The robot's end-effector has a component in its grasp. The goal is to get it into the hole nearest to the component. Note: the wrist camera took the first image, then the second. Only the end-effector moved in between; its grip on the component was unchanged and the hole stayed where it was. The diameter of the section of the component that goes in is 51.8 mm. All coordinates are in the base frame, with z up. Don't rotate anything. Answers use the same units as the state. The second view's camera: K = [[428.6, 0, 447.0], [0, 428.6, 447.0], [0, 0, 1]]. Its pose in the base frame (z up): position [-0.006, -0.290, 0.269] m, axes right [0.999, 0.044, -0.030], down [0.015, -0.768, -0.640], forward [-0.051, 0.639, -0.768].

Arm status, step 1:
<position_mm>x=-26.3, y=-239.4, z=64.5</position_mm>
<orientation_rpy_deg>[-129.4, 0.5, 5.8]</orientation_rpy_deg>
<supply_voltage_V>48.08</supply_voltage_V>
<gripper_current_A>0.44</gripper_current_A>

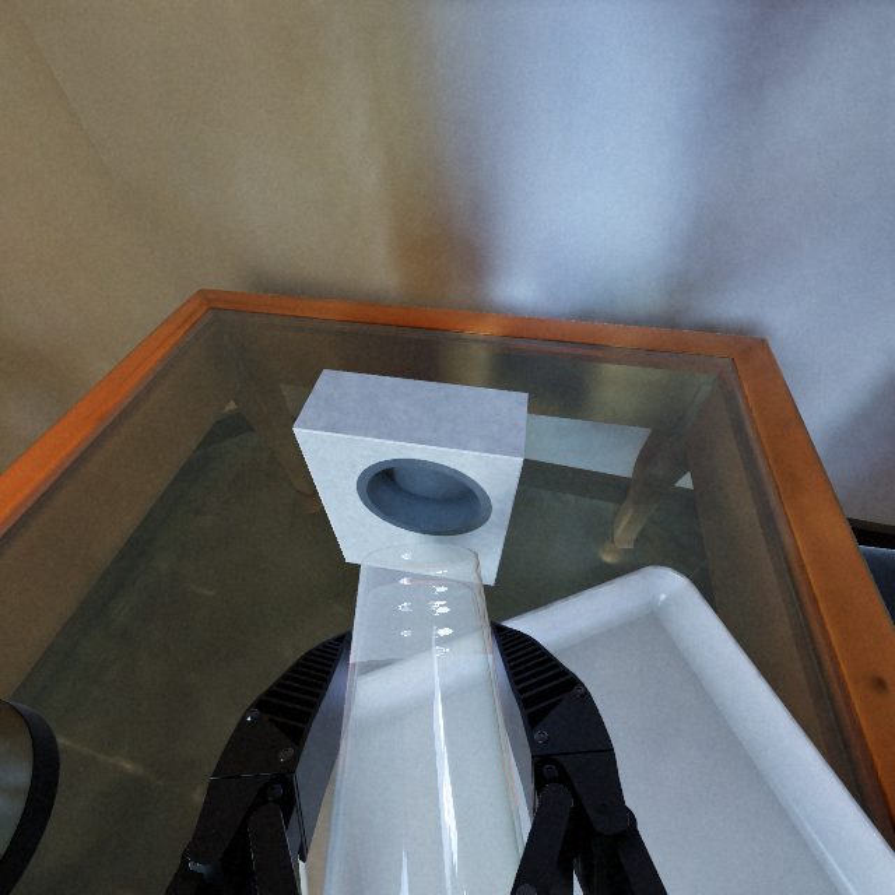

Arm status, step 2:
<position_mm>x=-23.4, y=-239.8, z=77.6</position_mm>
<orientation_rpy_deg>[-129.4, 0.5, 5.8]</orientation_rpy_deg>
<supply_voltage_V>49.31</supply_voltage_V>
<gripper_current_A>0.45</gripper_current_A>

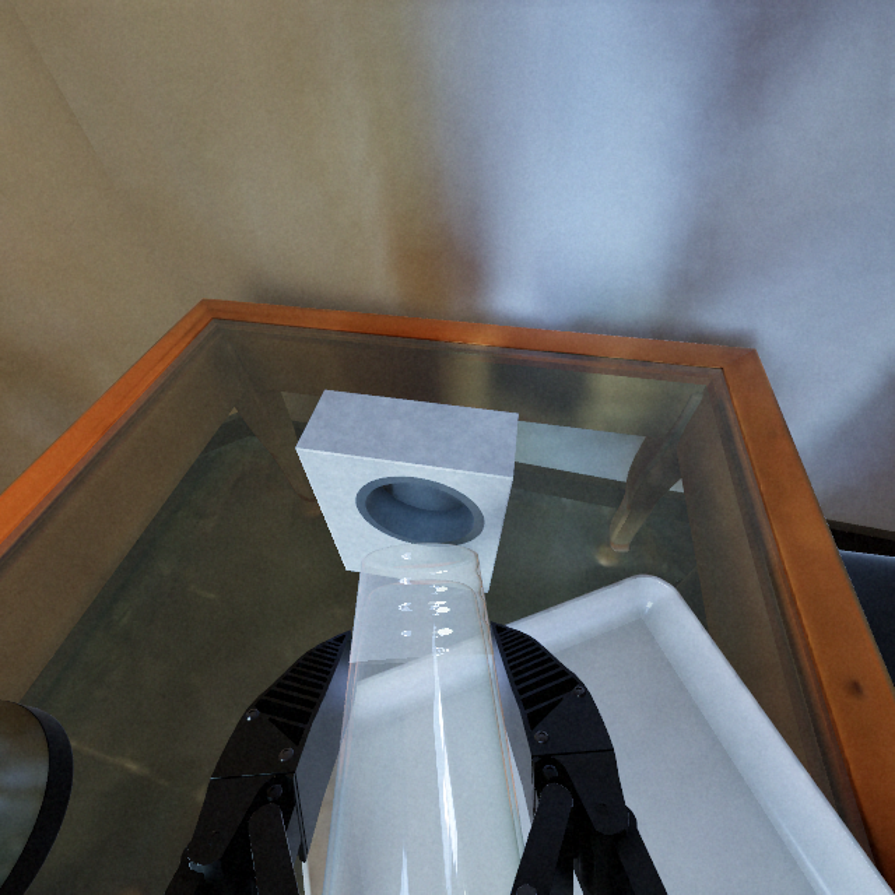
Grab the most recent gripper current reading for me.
0.45 A
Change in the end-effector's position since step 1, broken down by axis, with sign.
x=2.9, y=-0.4, z=13.1
